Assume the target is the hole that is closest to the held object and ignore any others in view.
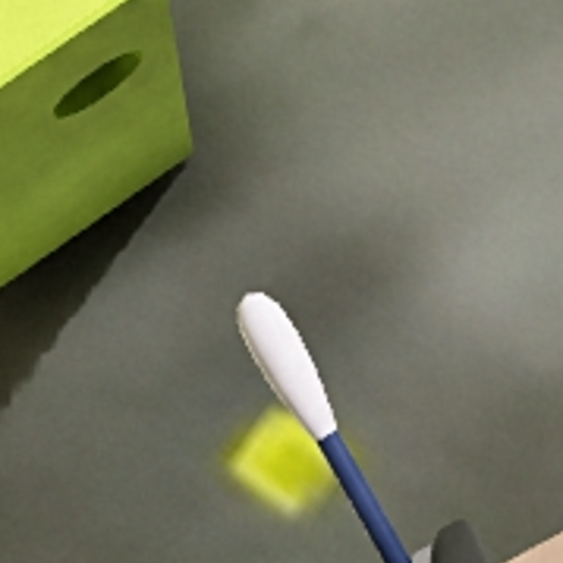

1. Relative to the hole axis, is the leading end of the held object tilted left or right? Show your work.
Leading end at (246, 294)
20 mm back along its center line: (351, 480)
If it were straight, that would be at (371, 469)
The difference has a component of 22.9 px left
At about 10.69 px/mm, that's 22.9 / 10.69 = 2.1 mm
Its tail end leans asin(2.1 / 20) = 6° that way, so its leading end points right
Answer: right

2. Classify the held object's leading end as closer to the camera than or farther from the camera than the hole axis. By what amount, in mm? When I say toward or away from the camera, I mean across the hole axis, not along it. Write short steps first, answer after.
Leading end at (246, 294), hole at (98, 84)
Gap along the axis ≈ 23.3 mm
Pushed straight in, it lands at (100, 91)
Its miss has a component of 6.4 px farther from the camera
Scale that way ≈ 2.62 px/mm
Offset = 6.4 / 2.62 = 2.4 mm
Answer: 2.4 mm farther

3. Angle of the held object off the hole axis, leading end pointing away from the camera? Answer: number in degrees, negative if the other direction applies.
-6

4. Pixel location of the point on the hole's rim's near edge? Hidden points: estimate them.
(89, 73)

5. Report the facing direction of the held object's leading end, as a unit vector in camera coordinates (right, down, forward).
[-0.49, -0.87, -0.11]

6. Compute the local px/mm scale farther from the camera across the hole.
2.7

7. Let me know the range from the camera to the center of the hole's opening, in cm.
17.7 cm
